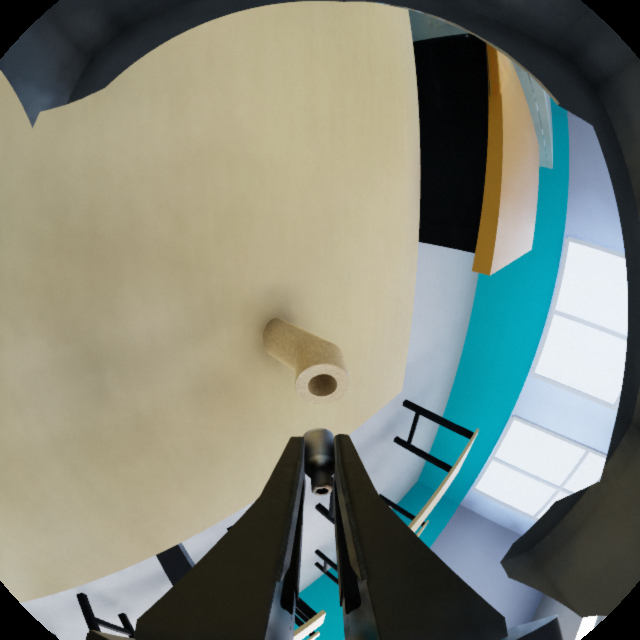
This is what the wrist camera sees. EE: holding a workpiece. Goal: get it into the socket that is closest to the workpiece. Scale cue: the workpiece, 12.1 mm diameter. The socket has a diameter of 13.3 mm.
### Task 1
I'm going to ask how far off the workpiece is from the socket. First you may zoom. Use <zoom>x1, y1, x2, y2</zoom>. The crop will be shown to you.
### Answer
<zoom>230, 350, 440, 560</zoom>
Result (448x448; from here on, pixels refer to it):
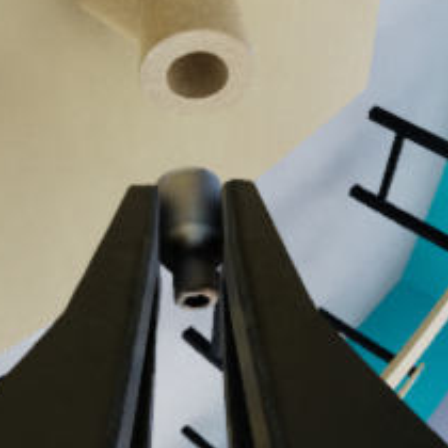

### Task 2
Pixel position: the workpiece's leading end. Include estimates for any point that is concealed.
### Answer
(187, 185)

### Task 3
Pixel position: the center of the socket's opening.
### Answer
(197, 76)

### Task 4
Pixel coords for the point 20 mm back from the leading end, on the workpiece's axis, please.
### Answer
(195, 282)

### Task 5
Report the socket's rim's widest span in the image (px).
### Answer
63 px

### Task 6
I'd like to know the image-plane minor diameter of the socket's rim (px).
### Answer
47 px

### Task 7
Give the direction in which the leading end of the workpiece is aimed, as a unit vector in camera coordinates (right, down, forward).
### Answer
[-0.07, -0.47, 0.88]

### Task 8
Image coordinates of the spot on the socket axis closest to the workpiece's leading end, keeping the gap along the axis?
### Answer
(209, 177)

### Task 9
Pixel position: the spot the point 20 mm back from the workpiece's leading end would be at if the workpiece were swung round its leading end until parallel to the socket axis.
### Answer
(195, 283)

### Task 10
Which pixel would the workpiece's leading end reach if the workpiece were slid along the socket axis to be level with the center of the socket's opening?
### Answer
(179, 84)

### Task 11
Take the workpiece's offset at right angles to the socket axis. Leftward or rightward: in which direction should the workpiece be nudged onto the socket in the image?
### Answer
Rightward

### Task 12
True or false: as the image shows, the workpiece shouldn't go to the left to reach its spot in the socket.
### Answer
True

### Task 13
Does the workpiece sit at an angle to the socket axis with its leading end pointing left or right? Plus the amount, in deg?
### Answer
0°

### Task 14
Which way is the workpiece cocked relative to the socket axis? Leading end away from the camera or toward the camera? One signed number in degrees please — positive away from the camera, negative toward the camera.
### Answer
+1

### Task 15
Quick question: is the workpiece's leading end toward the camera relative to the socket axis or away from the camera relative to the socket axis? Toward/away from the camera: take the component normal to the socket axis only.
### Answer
away

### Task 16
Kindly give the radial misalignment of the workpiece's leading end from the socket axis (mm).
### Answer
4 mm
